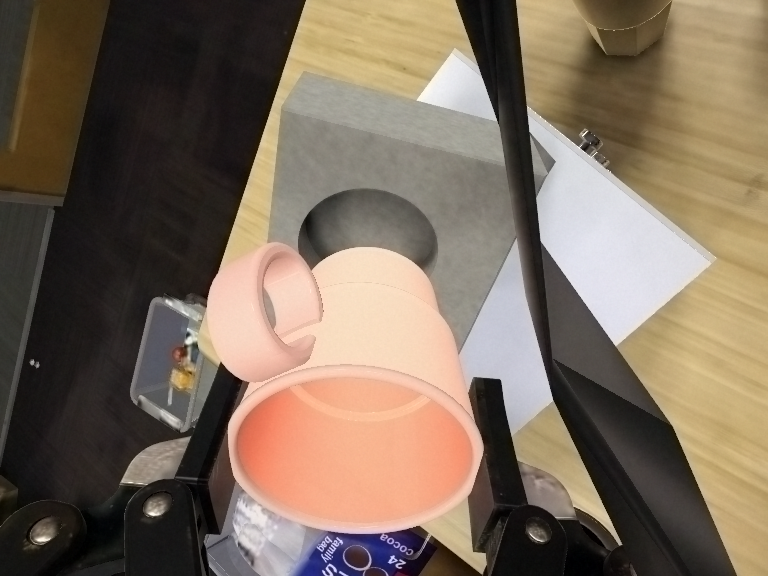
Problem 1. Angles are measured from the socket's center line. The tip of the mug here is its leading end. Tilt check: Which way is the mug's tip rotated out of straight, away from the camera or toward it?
The tip is rotated 5° away from the camera.
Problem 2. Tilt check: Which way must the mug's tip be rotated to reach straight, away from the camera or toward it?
The tip must be rotated 5° toward the camera.
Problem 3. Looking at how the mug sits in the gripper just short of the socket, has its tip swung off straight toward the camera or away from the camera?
Its tip has swung 5° away from the camera.
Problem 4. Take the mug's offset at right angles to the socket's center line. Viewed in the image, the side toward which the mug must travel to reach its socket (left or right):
Left
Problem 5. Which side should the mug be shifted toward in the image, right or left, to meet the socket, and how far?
Left, 2.6 mm
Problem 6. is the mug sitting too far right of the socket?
yes
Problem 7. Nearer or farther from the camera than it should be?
farther
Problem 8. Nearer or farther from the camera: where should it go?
nearer
